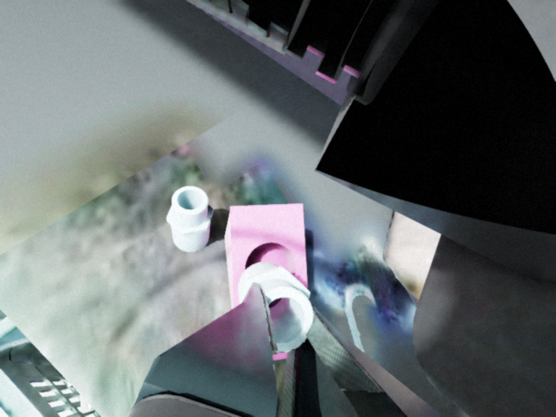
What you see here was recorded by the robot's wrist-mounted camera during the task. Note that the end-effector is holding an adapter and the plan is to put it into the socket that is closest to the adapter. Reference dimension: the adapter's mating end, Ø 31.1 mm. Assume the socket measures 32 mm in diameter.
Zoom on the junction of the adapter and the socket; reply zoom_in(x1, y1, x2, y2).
zoom_in(200, 220, 340, 360)
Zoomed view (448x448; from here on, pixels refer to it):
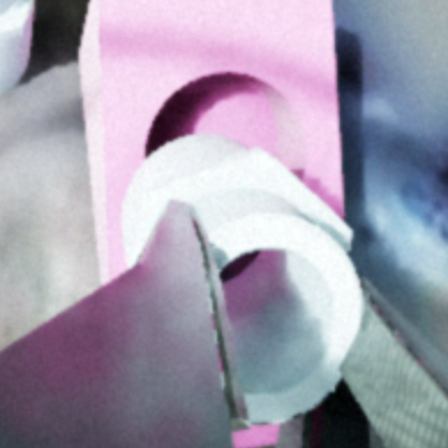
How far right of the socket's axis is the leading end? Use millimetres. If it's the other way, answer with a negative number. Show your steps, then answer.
Leading end at x=203, y=215, socket at x=226, y=155
Gap along the axis ≈ 1.7 mm
Pushed straight in, it lands at x=202, y=214
Its miss has a component of 24.3 px left
Scale that way ≈ 5.1 px/mm
Offset = 24.3 / 5.1 = 4.8 mm
=> -4.8
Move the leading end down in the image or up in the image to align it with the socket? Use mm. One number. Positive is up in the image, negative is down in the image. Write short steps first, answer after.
Leading end at x=203, y=215, socket at x=226, y=155
Gap along the axis ≈ 1.7 mm
Pushed straight in, it lands at x=202, y=214
Its miss has a component of 58.0 px down in the image
Scale that way ≈ 5.25 px/mm
Offset = 58.0 / 5.25 = 11.0 mm
=> 11.0
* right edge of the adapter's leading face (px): x=283, y=212
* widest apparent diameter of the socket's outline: 169 px
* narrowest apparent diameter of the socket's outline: 161 px
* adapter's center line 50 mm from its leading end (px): x=251, y=293
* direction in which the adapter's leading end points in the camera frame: [-0.18, 0.08, 0.98]
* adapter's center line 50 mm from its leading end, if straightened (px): x=248, y=297
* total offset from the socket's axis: 12.0 mm
